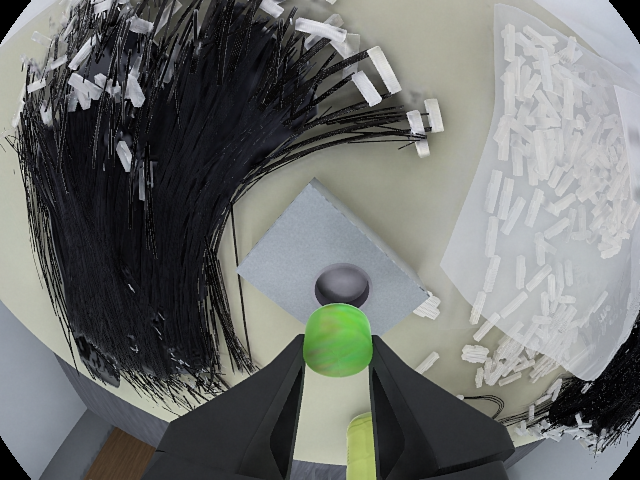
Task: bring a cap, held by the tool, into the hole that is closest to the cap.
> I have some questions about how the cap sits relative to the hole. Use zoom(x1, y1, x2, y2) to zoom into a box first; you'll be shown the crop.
zoom(270, 230, 400, 360)
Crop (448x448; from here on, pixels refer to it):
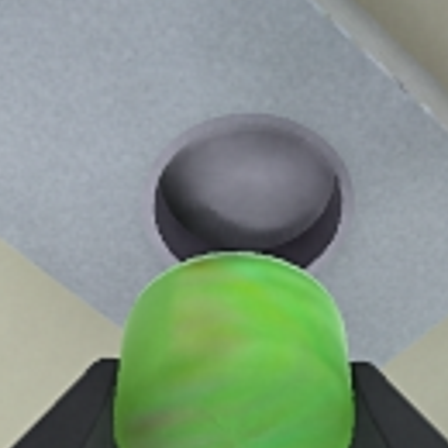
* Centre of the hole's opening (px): (248, 209)
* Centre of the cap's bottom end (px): (234, 338)
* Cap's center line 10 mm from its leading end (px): (233, 388)
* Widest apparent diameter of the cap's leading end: 219 px
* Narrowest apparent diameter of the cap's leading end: 164 px
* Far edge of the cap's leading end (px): (234, 414)
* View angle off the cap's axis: 40.6 degrees
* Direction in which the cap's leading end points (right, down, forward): [0.06, -0.36, 0.93]
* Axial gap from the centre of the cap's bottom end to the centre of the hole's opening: 31.5 mm
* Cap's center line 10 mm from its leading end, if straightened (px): (233, 387)
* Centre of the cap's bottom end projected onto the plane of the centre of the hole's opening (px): (234, 219)
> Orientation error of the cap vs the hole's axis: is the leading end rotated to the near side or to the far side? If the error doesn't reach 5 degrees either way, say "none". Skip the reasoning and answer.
none
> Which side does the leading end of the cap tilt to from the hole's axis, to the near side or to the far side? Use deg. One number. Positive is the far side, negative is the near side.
-1.4
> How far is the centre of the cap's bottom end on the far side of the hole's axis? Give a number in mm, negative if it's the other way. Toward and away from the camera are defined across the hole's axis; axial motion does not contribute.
+1.9
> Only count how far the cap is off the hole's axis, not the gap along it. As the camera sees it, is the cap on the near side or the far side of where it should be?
the far side
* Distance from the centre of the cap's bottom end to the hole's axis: 3.0 mm
